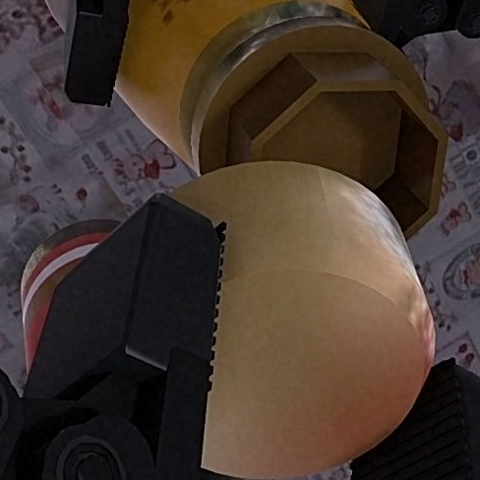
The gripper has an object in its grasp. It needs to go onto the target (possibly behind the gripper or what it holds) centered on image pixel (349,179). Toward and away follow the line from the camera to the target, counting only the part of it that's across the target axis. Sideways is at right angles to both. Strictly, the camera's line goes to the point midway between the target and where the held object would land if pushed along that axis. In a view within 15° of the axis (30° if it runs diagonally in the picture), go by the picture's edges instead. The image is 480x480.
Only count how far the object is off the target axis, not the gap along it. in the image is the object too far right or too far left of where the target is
too far left
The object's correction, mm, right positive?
15.1 mm
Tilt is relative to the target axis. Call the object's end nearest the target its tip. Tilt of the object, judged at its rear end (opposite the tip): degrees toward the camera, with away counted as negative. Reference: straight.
-5°
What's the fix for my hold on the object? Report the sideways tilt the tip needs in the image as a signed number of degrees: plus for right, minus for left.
-13°
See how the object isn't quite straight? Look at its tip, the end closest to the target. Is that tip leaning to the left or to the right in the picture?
Right
